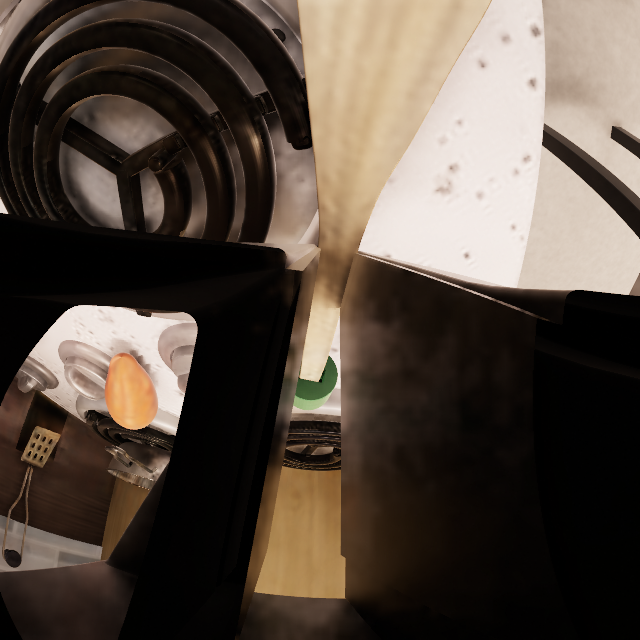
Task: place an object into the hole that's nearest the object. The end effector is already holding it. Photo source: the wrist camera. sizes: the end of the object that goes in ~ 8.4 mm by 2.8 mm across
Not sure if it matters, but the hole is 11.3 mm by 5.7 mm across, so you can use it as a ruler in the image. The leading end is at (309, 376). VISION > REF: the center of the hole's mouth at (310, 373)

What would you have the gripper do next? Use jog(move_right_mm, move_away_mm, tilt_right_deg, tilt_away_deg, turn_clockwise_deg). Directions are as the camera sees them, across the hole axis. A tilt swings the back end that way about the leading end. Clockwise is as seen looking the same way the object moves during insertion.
jog(0.1, 2.6, 0, -12, -2)

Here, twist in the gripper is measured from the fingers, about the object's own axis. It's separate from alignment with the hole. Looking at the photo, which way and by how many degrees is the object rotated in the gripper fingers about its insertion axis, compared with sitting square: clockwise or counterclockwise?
clockwise, 6°

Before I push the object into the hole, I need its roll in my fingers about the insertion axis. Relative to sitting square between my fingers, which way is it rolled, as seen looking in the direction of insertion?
Clockwise
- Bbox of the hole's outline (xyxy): [295, 364, 325, 383]
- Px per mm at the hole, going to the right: 2.5
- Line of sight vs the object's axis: 27 deg
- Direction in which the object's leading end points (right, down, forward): [-0.12, 0.60, 0.79]
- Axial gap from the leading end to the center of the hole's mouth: 4 mm
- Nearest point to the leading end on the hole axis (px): (311, 370)
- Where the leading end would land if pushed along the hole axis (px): (309, 379)
